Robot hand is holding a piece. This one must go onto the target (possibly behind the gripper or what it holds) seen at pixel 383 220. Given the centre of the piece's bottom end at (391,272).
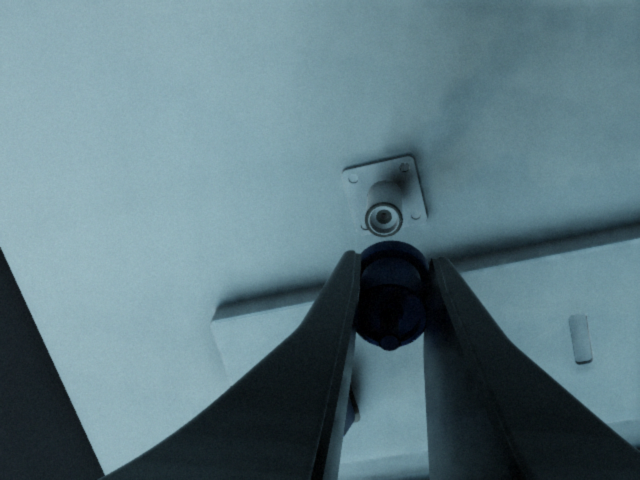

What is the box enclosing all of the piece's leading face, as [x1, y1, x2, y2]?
[353, 238, 429, 303]
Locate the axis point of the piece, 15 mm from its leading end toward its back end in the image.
(390,317)
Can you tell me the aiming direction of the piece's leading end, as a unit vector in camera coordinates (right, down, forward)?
[0.09, -0.49, 0.87]
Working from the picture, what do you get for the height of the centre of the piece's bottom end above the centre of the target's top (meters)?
0.026 m
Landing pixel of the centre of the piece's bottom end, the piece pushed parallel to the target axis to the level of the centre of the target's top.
(392,220)
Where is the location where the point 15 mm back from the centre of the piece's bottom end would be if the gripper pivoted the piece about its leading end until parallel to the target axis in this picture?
(390,310)
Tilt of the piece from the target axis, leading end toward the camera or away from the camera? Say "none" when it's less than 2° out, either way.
toward
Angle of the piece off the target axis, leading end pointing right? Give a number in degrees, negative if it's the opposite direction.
0
